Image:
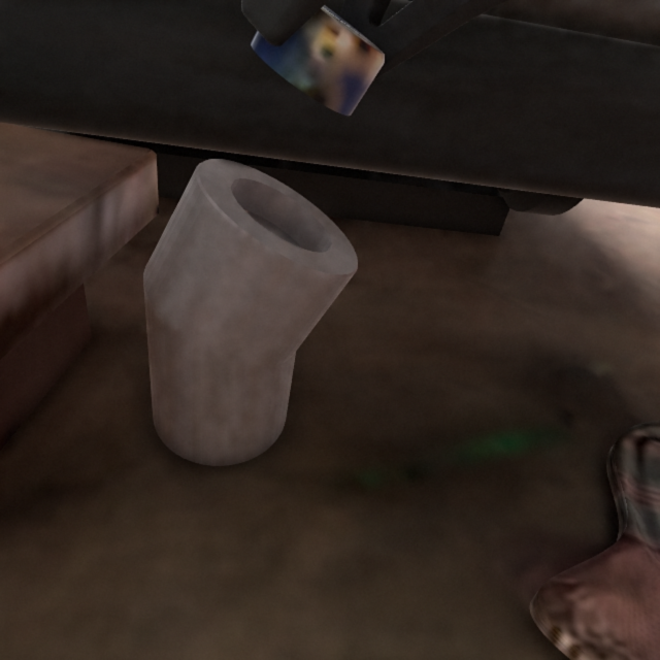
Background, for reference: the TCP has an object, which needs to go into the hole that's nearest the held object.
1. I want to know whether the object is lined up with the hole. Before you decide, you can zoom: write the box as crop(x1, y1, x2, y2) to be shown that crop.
crop(70, 0, 460, 390)
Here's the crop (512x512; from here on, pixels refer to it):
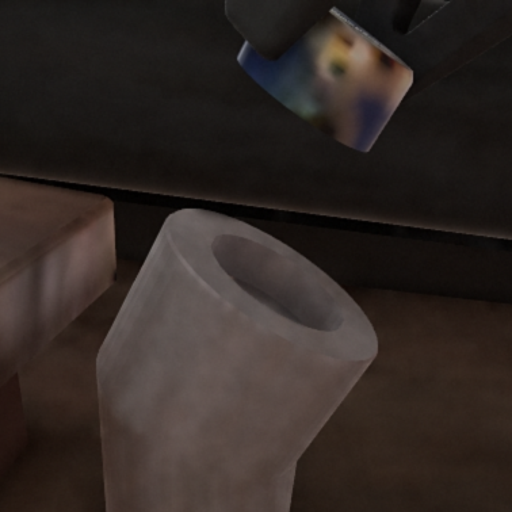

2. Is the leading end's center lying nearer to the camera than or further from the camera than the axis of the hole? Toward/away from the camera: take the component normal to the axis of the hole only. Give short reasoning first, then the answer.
Leading end at (305, 104), hole at (280, 281)
Gap along the axis ≈ 29.3 mm
Pushed straight in, it lands at (233, 230)
Its miss has a component of 17.6 px further from the camera
Scale that way ≈ 1.54 px/mm
Offset = 17.6 / 1.54 = 11.4 mm
So: further

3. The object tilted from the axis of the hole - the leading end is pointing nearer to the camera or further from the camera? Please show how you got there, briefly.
If it were straight, the object would be seen about 83° from end-on
It's seen about 81° from end-on
Its back end leans 83 - 81 = 2° nearer to the camera, so its leading end points further from the camera
So: further

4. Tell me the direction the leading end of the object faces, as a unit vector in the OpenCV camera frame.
[-0.55, 0.69, 0.48]

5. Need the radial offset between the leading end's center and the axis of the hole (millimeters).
17.6 mm
